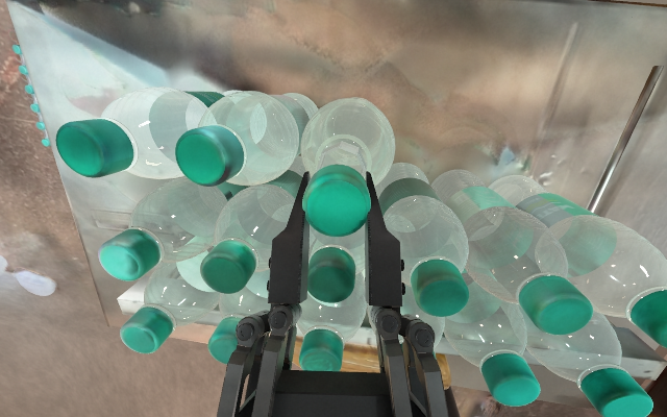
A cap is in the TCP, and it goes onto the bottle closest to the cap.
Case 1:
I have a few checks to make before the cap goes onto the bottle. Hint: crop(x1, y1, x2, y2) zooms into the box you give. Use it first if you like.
crop(260, 100, 420, 260)
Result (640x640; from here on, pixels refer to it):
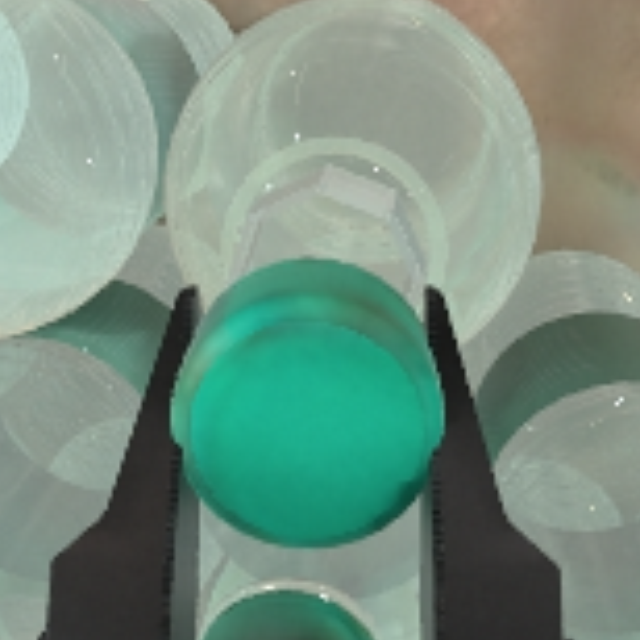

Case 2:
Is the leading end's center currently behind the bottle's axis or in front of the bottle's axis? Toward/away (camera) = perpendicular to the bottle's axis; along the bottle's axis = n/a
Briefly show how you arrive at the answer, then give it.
Leading end at (311, 379), bottle at (323, 284)
Gap along the axis ≈ 7.0 mm
Pushed straight on, it lands at (315, 360)
Its miss has a component of 75.4 px away from the viewer
Scale that way ≈ 7.51 px/mm
Offset = 75.4 / 7.51 = 10.0 mm
Final answer: behind

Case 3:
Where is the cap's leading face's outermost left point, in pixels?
(190, 347)

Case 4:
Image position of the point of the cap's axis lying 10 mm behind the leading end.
(308, 408)
